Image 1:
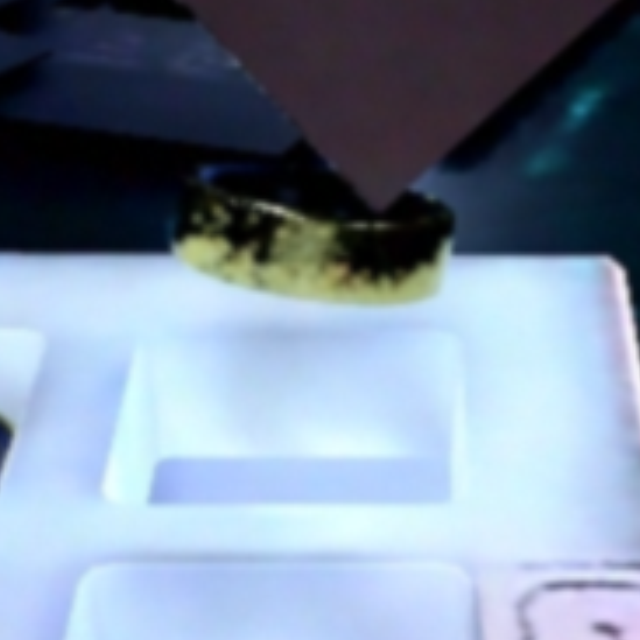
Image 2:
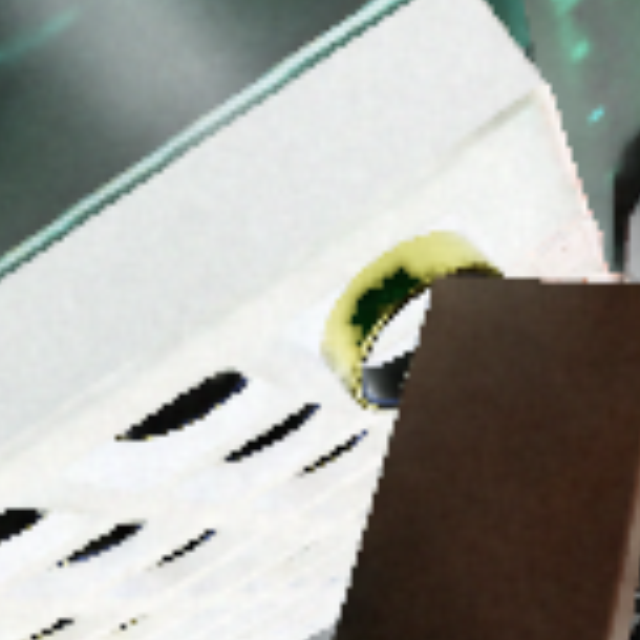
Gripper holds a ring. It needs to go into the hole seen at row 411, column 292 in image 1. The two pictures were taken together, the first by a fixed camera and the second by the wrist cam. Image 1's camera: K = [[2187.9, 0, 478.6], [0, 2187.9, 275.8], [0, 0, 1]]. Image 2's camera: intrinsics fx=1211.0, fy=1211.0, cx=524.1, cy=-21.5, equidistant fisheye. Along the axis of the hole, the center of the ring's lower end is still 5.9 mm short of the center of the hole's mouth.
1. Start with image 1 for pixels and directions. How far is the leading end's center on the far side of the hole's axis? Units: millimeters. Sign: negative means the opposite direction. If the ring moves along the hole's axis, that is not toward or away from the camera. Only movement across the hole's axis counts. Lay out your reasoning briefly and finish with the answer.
Image 1: leading end at x=307, y=272, hole at x=292, y=411
Image 2: leading end at x=399, y=304, hole at x=395, y=292
Let g be the gap along the axis, d the offset away from image 1's camera, and s the offset to the right in image 1
s ≈ 1.5 mm
In image 1 it looks 11.9 mm out along the axis: 0.86 g + 0.5 d = 11.9
In image 2 it looks 1.5 mm out along the axis: 0.95 g - 0.3 d - 0.04 s = 1.5
Solving: g = 5.9 mm, d = 13.6 mm
So: 13.6
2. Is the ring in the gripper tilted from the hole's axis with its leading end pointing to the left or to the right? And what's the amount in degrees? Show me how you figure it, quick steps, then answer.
Leading end at x=307, y=272
10 mm back along its center line: x=324, y=157
If it were straight, that would be at x=305, y=164
The difference has a component of 20.0 px to the right
At about 11.94 px/mm, that's 20.0 / 11.94 = 1.7 mm
Its tail end leans asin(1.7 / 10) = 10° that way, so its leading end points to the left
So: 10° left
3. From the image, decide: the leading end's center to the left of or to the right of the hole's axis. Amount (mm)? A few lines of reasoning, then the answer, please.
Leading end at x=307, y=272, hole at x=292, y=411
Gap along the axis ≈ 5.9 mm
Pushed straight in, it lands at x=309, y=332
Its miss has a component of 18.2 px to the right
Scale that way ≈ 11.96 px/mm
Offset = 18.2 / 11.96 = 1.5 mm
So: 1.5 mm right
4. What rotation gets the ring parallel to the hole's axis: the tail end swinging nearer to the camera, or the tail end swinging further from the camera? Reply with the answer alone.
nearer
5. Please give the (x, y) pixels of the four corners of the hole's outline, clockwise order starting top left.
x=143, y=332, x=458, y=332, x=464, y=502, x=102, y=503
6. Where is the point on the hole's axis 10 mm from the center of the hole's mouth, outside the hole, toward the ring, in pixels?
x=289, y=302
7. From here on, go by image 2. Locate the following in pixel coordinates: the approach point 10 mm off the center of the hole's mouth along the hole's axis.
x=436, y=353
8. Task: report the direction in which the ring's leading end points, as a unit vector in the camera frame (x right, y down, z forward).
[-0.63, -0.48, 0.62]
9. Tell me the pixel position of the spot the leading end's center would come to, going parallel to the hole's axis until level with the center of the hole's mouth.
x=374, y=266
